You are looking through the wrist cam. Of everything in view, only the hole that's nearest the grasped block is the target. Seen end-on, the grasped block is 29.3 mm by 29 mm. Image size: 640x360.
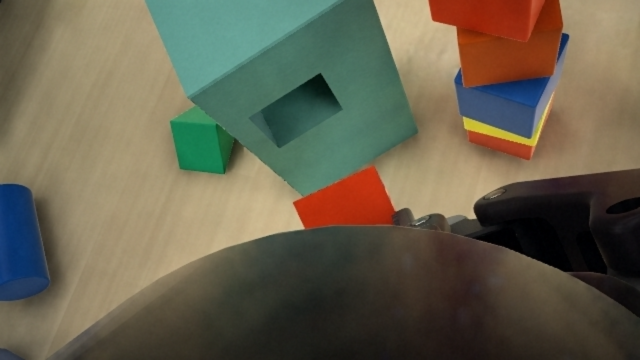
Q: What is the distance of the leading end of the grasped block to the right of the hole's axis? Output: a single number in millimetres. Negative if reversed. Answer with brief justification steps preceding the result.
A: Leading end at (343, 197), hole at (298, 113)
Gap along the axis ≈ 39.0 mm
Pushed straight in, it lands at (297, 113)
Its miss has a component of 0.7 px to the left
Scale that way ≈ 2.63 px/mm
Offset = 0.7 / 2.63 = 0.3 mm
=> -0.3
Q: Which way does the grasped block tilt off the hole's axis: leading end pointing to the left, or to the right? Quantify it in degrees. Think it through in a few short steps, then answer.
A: Leading end at (343, 197)
10 mm back along its center line: (353, 222)
If it were straight, that would be at (356, 220)
The difference has a component of 3.1 px to the left
At about 2.93 px/mm, that's 3.1 / 2.93 = 1.1 mm
Its tail end leans asin(1.1 / 10) = 6° that way, so its leading end points to the right
=> Right, 6°
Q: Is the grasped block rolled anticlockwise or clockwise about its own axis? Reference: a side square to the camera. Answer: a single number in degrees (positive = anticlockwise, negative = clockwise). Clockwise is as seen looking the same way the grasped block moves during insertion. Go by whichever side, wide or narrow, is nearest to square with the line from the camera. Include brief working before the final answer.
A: Across its leading end, its midline runs from (305, 214) to (381, 179)
Square to the camera, that would run from (304, 212) to (382, 181)
So it's rolled about 6° anticlockwise
=> 6
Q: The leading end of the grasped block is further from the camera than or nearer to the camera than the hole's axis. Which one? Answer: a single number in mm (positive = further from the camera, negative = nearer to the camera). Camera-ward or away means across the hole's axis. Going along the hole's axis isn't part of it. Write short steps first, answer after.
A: Leading end at (343, 197), hole at (298, 113)
Gap along the axis ≈ 39.0 mm
Pushed straight in, it lands at (297, 113)
Its miss has a component of 0.3 px nearer to the camera
Scale that way ≈ 1.41 px/mm
Offset = 0.3 / 1.41 = 0.2 mm
=> -0.2
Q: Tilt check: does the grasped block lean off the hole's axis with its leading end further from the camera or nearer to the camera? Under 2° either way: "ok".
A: ok
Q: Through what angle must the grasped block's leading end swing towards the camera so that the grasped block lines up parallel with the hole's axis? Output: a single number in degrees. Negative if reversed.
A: 0
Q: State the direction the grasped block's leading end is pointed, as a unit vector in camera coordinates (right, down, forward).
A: [-0.33, -0.85, 0.41]
